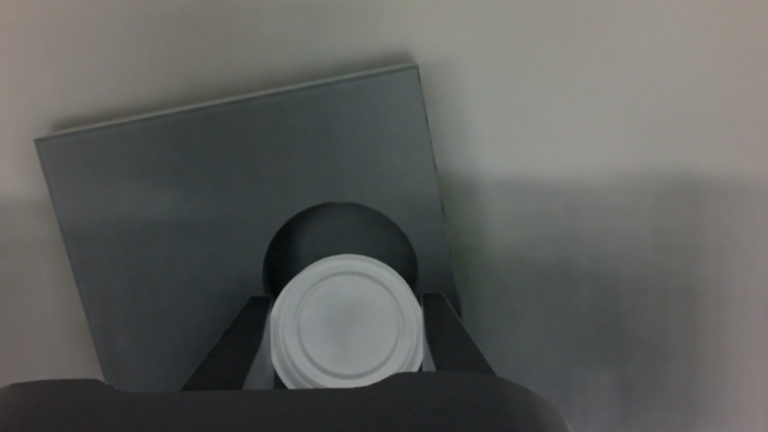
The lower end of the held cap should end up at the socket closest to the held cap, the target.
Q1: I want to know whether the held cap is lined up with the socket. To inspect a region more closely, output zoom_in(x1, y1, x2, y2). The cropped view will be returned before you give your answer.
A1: zoom_in(150, 12, 570, 432)
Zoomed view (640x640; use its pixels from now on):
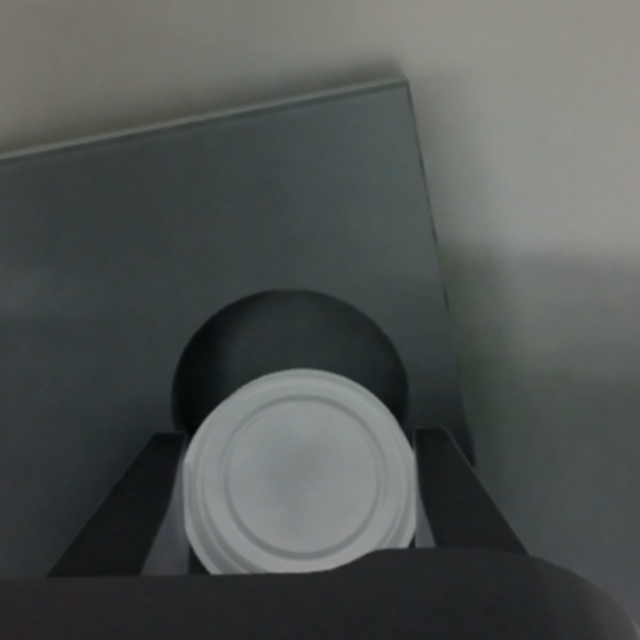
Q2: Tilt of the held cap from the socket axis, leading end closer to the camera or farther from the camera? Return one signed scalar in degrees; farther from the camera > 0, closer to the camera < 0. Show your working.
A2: If it were straight, the held cap would be seen about 21° from end-on
It's seen about 11° from end-on
Its rear end leans 21 - 11 = 10° closer to the camera, so its leading end points farther from the camera
=> 10
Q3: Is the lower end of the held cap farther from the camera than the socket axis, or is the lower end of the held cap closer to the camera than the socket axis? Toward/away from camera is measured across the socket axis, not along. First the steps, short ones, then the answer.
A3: Leading end at (303, 477), socket at (290, 404)
Gap along the axis ≈ 3.7 mm
Pushed straight in, it lands at (303, 467)
Its miss has a component of 61.1 px farther from the camera
Scale that way ≈ 6.94 px/mm
Offset = 61.1 / 6.94 = 8.8 mm
=> farther
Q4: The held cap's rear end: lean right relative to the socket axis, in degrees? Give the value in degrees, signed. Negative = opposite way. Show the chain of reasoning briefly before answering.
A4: Leading end at (303, 477)
10 mm back along its center line: (300, 492)
If it were straight, that would be at (301, 506)
The difference has a component of 2.5 px left
At about 7.89 px/mm, that's 2.5 / 7.89 = 0.3 mm
Its rear end leans asin(0.3 / 10) = 2° that way, so its leading end points right
=> -2
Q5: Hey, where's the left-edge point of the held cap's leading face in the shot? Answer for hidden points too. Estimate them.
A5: (194, 467)
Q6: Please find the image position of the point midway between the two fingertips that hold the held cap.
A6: (289, 457)
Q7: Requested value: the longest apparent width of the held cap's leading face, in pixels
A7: 219
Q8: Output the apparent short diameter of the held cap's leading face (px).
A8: 215
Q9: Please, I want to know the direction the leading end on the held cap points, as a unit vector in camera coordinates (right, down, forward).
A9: [0.00, -0.07, 1.00]
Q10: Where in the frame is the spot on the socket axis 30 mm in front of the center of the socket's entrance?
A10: (281, 488)
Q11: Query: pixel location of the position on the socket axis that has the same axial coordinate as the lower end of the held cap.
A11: (289, 413)
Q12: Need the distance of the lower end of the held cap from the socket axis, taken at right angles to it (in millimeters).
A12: 9.1
